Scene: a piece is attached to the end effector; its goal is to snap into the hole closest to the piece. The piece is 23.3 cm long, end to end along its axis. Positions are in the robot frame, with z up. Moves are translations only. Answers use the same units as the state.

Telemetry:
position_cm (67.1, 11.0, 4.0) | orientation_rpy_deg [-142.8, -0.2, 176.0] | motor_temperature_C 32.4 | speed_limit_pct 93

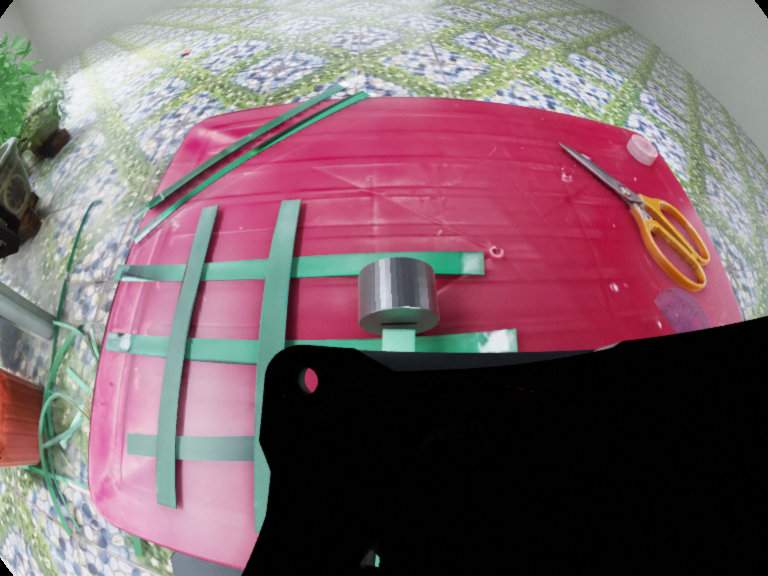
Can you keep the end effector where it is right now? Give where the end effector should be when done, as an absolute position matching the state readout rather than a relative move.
(67.1, 11.0, 4.0)
